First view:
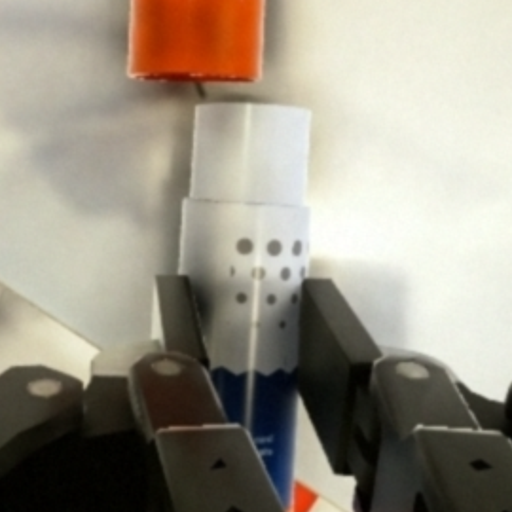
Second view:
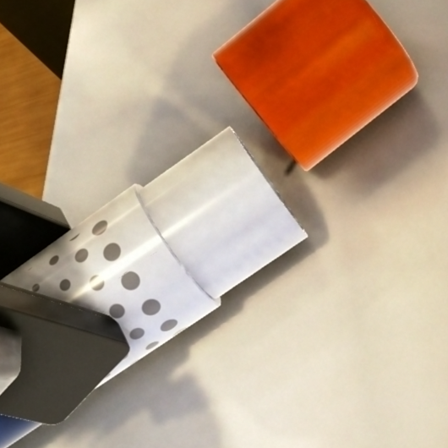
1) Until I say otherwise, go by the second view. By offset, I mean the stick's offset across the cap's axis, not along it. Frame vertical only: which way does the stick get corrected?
Toward the top
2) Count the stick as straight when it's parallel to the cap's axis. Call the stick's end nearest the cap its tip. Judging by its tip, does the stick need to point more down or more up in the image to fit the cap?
up
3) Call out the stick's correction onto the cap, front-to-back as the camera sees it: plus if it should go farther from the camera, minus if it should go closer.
+7.1 mm
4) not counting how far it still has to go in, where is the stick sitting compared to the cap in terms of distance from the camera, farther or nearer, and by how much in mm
nearer, 7.1 mm
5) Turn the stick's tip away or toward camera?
toward
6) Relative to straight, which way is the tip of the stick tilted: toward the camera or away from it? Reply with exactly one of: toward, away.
away
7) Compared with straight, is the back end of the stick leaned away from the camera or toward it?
Toward the camera
